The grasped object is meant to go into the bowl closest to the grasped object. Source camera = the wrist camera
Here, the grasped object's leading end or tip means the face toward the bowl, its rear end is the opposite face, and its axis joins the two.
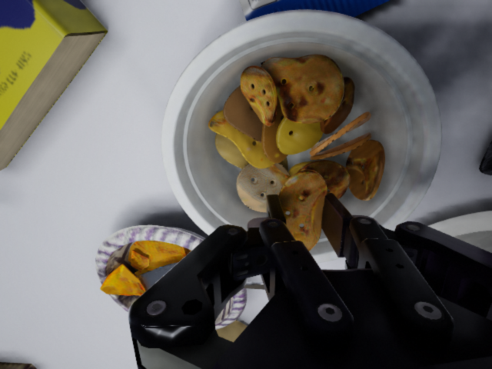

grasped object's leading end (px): (298, 212)
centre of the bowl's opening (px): (290, 169)
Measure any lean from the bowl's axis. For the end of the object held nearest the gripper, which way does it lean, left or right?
right
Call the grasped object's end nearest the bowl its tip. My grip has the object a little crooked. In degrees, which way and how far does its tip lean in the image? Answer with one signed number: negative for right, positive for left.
4°
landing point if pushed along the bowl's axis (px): (298, 209)
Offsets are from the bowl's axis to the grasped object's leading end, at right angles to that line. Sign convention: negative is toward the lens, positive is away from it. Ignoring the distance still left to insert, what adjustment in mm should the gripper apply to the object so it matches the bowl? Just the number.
-28.3
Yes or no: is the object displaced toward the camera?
No
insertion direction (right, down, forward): [0.14, -0.51, 0.85]
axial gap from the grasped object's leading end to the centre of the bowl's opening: 4.0 mm
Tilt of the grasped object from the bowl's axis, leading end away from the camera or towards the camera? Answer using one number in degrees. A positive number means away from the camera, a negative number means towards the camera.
9
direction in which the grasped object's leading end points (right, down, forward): [0.09, -0.37, 0.93]
